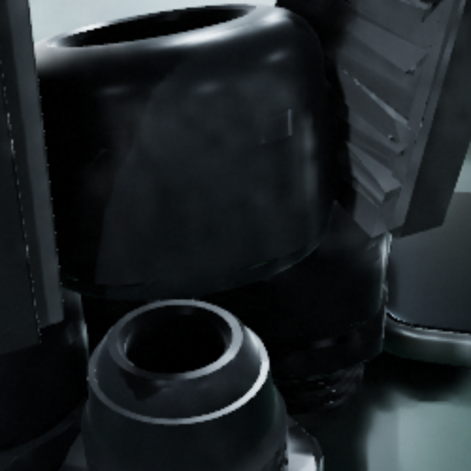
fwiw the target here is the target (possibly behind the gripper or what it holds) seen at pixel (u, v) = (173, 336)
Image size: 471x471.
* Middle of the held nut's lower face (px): (177, 232)
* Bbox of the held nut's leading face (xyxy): [34, 182, 331, 303]
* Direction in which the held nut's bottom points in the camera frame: [0.17, 0.92, 0.37]
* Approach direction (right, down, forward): [0.13, 0.88, 0.46]
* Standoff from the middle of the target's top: 20.1 mm
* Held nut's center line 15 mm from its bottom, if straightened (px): (167, 123)
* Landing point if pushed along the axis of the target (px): (188, 356)
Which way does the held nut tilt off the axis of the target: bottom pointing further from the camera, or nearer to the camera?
Nearer
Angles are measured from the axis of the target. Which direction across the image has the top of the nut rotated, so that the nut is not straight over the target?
Left
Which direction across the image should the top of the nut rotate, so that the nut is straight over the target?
Right
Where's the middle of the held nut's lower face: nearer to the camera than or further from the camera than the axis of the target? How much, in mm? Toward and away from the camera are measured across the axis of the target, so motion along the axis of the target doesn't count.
5.0 mm nearer
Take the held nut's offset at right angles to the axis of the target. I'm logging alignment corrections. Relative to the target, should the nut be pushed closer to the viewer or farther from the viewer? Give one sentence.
It should be pushed farther from the viewer.
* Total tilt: 6 degrees
